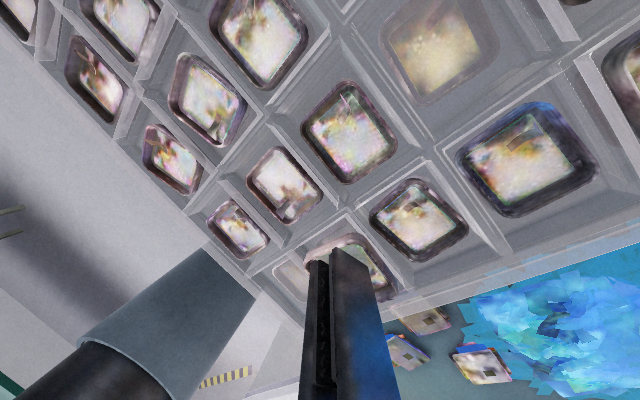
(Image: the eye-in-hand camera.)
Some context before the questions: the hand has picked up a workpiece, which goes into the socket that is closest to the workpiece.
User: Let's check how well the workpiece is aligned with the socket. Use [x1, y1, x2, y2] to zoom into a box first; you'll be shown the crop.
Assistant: [240, 140, 500, 400]
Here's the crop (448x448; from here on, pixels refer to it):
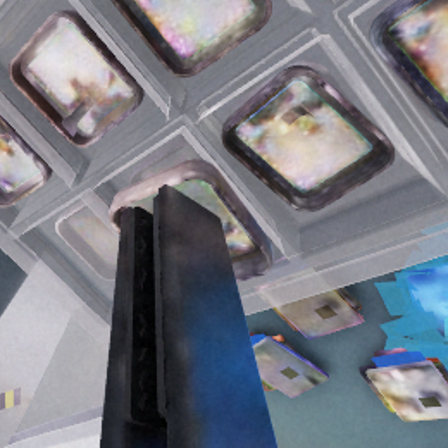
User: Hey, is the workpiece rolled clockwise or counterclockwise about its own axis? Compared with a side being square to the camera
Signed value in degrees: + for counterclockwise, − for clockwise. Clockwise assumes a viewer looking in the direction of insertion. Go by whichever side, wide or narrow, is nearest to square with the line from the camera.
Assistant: 36
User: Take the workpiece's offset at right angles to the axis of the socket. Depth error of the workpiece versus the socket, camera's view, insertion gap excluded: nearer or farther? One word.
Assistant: nearer
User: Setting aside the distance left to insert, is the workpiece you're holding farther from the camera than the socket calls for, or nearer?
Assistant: Nearer
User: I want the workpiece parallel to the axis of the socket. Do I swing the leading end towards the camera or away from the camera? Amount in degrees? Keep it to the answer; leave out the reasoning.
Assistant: 5° away
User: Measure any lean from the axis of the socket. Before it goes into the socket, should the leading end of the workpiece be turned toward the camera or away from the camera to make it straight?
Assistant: away
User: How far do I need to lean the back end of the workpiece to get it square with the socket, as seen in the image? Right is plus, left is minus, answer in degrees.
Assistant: -5°
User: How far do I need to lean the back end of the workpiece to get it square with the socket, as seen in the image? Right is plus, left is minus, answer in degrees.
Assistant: -5°
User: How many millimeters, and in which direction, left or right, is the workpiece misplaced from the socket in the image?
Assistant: 2.2 mm, right
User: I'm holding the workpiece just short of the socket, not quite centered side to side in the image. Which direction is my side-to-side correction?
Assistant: Leftward.
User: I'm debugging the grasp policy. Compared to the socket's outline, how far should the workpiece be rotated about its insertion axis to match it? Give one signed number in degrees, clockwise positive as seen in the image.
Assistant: -7°
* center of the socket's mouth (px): (183, 225)
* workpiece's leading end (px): (191, 220)
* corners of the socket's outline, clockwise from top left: (87, 191), (181, 132), (289, 261), (186, 298)
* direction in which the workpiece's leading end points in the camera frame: [0.19, -0.48, 0.86]
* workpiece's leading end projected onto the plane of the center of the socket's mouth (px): (196, 194)
